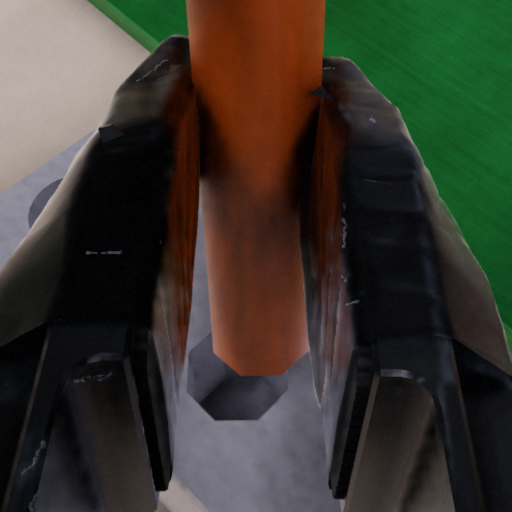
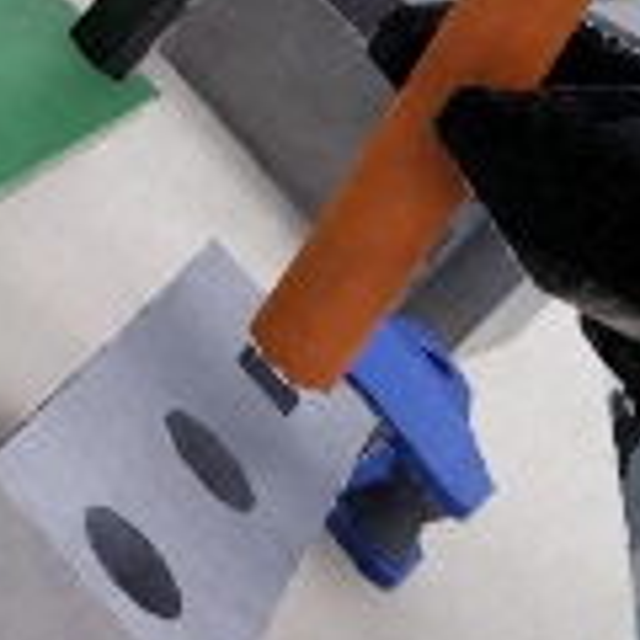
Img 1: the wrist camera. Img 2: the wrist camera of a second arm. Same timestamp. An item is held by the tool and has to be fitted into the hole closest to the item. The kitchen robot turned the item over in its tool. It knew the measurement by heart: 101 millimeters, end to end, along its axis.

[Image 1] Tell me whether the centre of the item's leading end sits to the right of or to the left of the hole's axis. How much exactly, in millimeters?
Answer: 4 mm right
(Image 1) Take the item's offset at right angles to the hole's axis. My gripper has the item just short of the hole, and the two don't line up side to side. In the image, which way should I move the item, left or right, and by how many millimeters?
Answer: Left, 4 mm
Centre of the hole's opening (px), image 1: [237, 370]
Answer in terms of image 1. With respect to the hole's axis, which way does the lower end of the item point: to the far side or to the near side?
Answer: Near side
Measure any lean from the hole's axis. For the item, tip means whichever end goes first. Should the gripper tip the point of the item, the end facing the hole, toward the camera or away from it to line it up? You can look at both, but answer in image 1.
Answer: Away from it
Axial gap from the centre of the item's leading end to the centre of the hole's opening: 18 mm
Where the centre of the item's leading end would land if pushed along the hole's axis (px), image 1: [262, 378]
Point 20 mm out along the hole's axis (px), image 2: [306, 363]
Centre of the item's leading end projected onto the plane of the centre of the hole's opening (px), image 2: [207, 442]
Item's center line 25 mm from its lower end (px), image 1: [260, 228]
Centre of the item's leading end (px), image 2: [293, 354]
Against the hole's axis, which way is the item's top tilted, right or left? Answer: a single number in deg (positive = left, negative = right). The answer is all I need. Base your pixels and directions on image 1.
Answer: -0.8
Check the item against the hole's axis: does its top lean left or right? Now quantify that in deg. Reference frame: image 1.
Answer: 0.8° right
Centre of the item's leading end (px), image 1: [261, 336]
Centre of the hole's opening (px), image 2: [210, 460]
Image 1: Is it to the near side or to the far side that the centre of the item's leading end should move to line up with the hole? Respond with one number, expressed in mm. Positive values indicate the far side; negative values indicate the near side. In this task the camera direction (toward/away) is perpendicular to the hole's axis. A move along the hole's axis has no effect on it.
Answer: 2
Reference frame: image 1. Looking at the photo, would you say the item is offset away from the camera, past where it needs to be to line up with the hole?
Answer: No
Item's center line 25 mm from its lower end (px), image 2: [387, 215]
